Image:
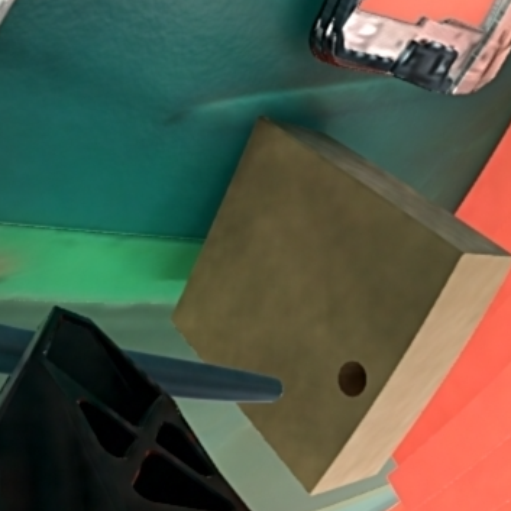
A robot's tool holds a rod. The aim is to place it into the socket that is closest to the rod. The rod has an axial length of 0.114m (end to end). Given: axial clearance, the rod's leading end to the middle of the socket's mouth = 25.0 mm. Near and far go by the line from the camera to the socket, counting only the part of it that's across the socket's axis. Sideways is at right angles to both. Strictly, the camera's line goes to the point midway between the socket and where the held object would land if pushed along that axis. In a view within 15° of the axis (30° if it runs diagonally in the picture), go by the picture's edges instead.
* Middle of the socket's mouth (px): [352, 379]
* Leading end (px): [275, 389]
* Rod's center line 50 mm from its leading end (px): [75, 362]
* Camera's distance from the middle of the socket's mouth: 14.9 cm
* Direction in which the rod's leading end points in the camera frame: [0.73, 0.33, 0.60]
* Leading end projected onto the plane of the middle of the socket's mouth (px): [351, 379]

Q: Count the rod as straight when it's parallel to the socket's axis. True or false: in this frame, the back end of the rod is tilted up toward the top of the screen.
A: True

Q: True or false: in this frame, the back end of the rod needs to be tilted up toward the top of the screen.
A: False

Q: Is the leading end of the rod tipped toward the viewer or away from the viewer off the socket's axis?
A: Away

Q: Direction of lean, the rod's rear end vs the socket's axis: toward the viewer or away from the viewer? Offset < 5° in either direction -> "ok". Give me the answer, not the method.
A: Toward

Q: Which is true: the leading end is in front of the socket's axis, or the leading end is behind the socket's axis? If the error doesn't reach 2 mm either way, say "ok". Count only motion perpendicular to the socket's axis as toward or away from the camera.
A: ok
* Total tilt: 12.6°
